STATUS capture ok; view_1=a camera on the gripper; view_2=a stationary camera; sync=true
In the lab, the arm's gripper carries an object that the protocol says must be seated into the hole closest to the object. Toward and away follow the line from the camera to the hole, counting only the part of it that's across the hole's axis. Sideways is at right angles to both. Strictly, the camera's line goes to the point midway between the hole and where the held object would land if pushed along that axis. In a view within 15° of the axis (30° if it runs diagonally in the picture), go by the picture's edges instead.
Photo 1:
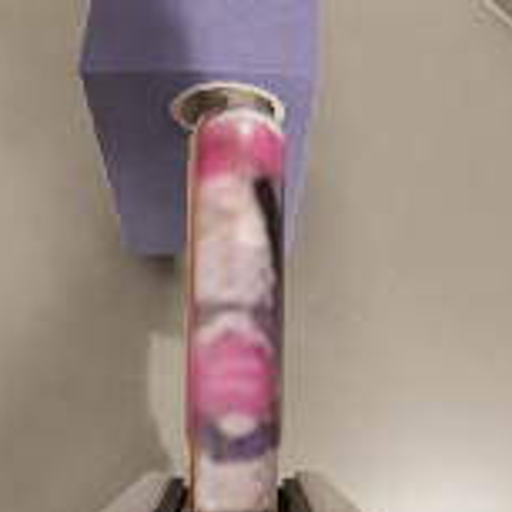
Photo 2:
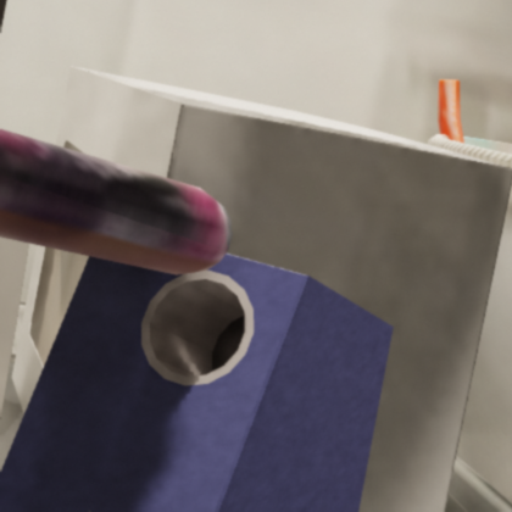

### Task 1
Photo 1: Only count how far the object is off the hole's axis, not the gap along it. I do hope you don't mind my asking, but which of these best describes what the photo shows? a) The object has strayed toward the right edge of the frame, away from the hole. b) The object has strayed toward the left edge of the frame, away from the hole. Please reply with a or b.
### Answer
a
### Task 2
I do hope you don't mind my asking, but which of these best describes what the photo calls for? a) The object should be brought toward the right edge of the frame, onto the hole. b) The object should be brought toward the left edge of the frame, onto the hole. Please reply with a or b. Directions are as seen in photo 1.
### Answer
b
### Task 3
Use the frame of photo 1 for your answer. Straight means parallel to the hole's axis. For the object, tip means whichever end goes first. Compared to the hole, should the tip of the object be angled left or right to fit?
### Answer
Right.
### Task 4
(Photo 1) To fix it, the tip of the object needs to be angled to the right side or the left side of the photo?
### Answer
It needs to be angled to the right side.
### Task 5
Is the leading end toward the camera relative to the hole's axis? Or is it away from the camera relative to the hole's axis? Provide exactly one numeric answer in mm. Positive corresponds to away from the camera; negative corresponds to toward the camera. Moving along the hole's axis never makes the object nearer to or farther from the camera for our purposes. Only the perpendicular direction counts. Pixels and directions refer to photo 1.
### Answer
-12.9
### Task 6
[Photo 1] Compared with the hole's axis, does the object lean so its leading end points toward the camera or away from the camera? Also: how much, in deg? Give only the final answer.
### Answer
toward, 10.1°
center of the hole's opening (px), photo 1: [227, 111]
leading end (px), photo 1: [238, 118]
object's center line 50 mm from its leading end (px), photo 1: [233, 388]
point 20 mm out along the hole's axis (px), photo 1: [221, 192]
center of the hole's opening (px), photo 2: [196, 327]
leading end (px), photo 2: [198, 233]
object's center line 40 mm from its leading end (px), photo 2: [22, 188]
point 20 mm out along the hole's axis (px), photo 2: [122, 290]
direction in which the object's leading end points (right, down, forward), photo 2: [0.45, 0.16, 0.88]
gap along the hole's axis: 11.4 mm
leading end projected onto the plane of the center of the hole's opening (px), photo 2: [238, 256]
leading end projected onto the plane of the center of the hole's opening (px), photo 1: [241, 71]
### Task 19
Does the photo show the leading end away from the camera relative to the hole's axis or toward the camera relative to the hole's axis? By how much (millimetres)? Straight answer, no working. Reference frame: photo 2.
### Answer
toward, 0.4 mm
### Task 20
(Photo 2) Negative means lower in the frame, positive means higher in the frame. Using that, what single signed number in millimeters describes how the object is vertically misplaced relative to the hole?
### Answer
+13.0 mm
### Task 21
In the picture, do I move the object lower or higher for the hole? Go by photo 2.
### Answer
Move it lower in the picture.
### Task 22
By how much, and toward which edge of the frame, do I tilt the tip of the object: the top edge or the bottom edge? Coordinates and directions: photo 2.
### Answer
9.7° toward the bottom edge
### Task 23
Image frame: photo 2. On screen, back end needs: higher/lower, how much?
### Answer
Higher, 9.7°
